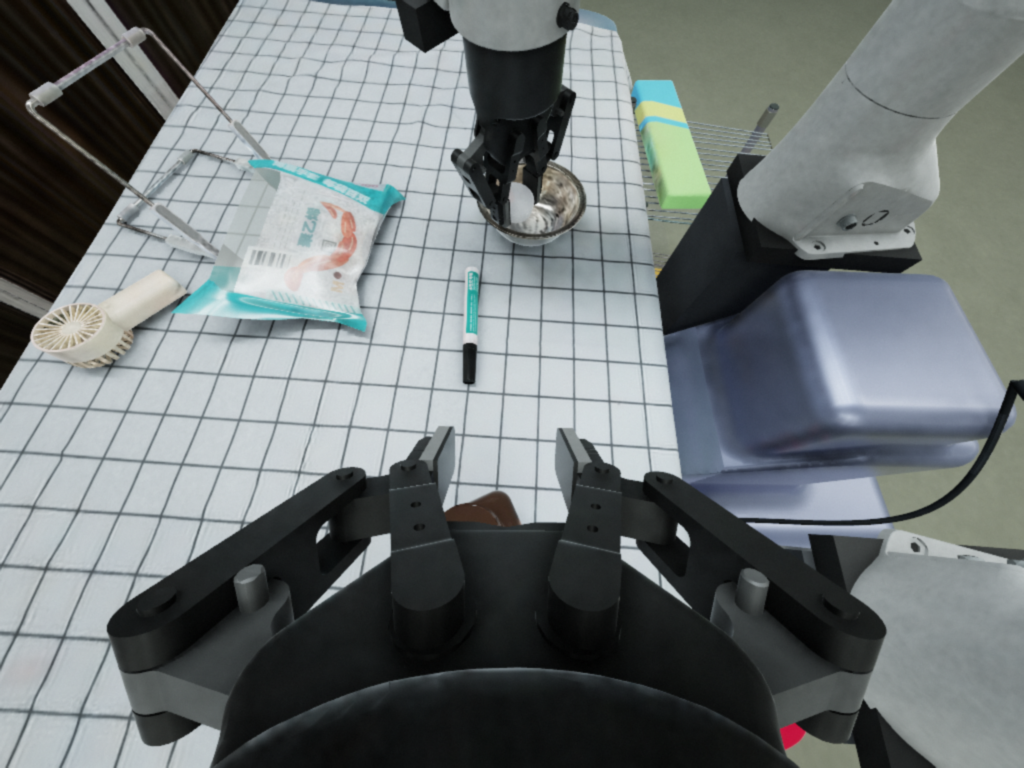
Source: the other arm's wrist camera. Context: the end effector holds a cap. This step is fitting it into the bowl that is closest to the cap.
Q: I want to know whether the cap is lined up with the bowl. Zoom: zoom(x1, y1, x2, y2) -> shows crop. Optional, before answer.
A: zoom(350, 100, 610, 360)
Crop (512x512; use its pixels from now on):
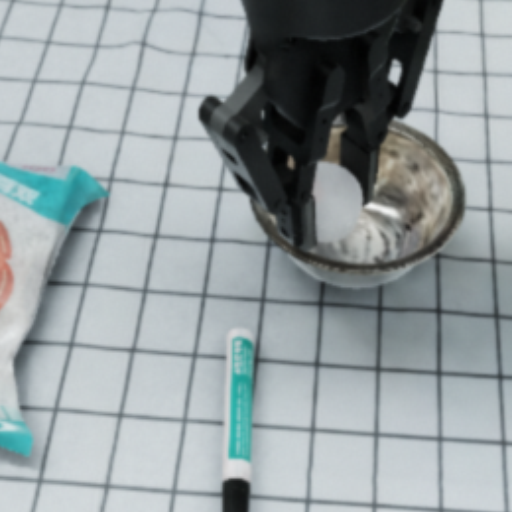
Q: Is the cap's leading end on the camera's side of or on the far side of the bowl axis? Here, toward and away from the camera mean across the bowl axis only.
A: Camera's side
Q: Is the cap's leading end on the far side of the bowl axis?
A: No
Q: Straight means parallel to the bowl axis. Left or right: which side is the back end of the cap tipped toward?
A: Right
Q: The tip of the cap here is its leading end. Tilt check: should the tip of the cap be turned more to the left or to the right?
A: right
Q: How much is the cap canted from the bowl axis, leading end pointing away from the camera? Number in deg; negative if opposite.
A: 13.9
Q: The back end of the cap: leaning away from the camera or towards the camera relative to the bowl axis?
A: Towards
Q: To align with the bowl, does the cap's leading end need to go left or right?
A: Right
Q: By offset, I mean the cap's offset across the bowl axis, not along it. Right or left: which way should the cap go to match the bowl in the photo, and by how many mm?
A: Right, 20.0 mm
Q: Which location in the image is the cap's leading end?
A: (323, 210)
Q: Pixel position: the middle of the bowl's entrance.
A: (358, 190)
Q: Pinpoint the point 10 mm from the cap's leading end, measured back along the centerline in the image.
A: (326, 199)
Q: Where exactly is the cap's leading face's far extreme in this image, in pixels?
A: (327, 179)
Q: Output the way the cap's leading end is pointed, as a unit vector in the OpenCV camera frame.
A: [-0.15, 0.12, 0.98]
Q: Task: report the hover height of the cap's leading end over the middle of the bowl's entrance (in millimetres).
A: 10.0 mm
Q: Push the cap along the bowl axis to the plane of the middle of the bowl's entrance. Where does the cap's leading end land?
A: (323, 224)
